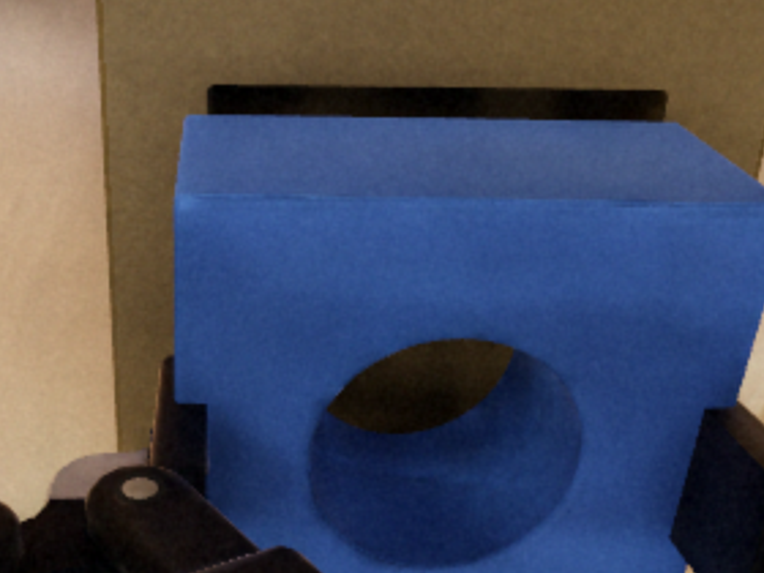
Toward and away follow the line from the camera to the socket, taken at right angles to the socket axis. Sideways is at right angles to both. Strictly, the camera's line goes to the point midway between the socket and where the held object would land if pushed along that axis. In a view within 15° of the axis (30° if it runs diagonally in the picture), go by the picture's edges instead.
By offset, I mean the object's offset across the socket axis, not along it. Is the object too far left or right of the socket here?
left
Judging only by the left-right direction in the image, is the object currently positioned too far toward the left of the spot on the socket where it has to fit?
Yes
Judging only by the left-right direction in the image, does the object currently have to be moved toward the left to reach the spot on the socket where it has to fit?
No
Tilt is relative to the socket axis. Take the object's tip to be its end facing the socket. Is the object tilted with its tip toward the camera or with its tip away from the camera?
It's tilted 4° with its tip toward the camera.
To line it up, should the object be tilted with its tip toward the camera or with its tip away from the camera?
Tilt it 4° with its tip away from the camera.
